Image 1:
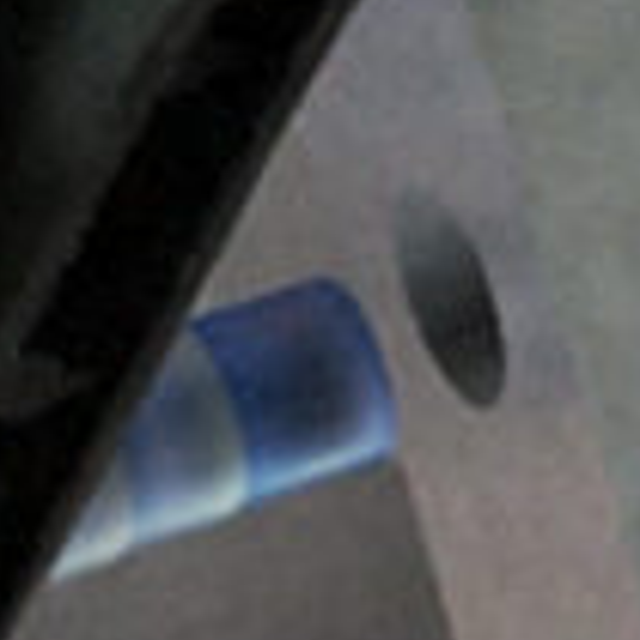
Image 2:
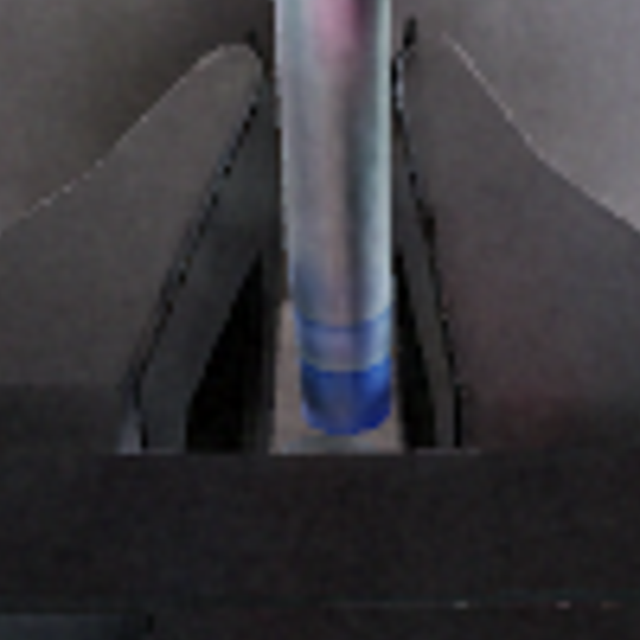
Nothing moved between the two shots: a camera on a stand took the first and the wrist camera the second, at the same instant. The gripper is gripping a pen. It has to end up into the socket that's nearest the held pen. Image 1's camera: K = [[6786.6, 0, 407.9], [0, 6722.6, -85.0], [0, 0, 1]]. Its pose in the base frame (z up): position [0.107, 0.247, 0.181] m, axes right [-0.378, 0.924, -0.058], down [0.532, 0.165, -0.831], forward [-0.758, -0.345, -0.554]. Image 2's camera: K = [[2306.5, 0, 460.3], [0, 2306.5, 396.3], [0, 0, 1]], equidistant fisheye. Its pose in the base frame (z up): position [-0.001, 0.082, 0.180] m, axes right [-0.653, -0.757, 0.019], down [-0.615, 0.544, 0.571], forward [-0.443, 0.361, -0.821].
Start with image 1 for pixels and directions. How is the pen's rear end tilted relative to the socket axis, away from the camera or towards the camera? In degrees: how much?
Towards, 1.3°
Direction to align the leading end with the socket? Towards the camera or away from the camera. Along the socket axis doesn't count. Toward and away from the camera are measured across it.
Towards
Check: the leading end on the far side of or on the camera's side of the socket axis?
Far side
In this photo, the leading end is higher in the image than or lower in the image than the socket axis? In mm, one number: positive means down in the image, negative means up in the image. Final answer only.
1.5
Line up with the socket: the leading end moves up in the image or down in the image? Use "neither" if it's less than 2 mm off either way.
neither
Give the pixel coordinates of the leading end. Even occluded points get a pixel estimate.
(362, 365)
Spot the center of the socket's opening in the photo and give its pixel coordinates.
(448, 295)
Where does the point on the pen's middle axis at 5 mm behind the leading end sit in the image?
(245, 403)
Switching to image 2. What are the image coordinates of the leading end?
(346, 412)
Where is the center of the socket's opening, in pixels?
(327, 465)
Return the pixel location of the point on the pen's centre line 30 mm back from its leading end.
(334, 96)
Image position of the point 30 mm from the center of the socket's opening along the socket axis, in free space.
(314, 145)
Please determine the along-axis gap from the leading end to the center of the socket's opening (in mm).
3.1 mm
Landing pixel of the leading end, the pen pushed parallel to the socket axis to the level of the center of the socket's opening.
(347, 442)
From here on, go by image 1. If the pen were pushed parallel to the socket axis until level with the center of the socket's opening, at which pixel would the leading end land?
(434, 340)
